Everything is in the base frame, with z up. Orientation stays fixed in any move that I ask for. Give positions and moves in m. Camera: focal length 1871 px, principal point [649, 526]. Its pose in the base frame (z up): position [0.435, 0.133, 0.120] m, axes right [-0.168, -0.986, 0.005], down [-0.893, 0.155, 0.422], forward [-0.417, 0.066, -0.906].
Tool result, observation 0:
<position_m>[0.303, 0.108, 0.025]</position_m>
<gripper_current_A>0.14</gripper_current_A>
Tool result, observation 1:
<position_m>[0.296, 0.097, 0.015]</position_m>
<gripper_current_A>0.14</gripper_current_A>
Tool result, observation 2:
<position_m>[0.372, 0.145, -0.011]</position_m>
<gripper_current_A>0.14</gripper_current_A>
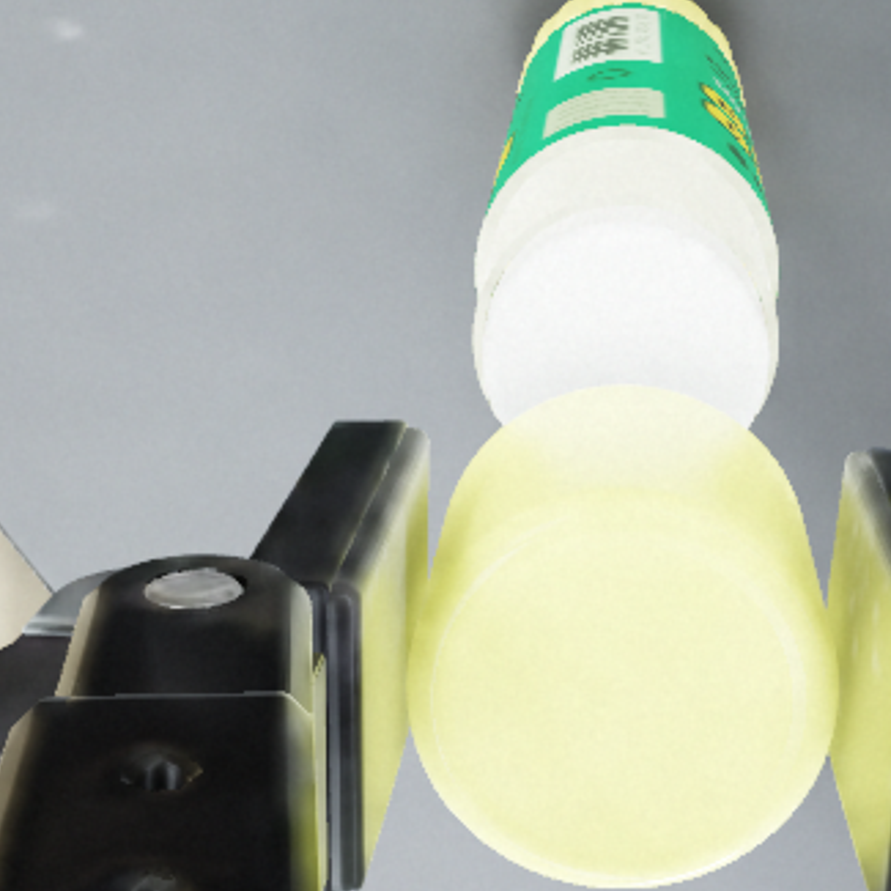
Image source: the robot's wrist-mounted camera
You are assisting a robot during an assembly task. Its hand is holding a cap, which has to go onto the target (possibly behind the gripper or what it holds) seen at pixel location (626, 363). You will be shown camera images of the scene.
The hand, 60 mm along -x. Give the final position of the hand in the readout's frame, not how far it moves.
[0.312, 0.145, -0.011]
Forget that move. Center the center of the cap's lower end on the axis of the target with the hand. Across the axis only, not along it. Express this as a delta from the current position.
[0.014, -0.003, 0.000]
